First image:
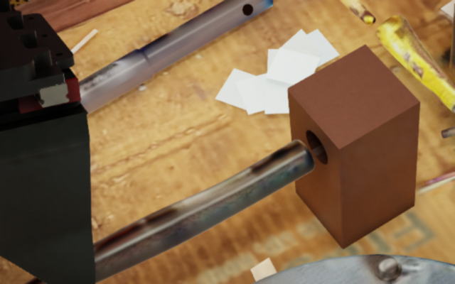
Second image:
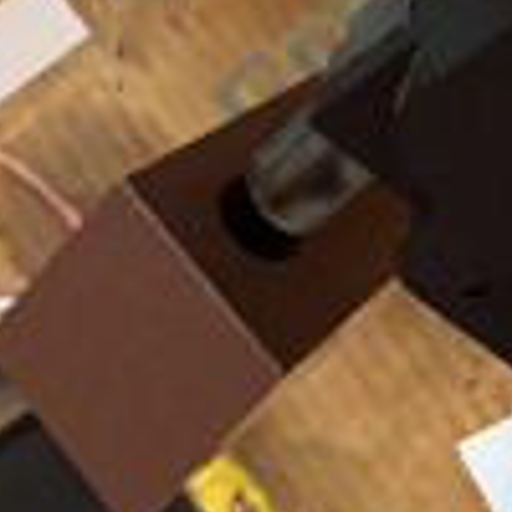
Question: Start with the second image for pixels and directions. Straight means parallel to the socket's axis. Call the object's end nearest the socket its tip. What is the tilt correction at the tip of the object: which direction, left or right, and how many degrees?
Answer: Right, 4°
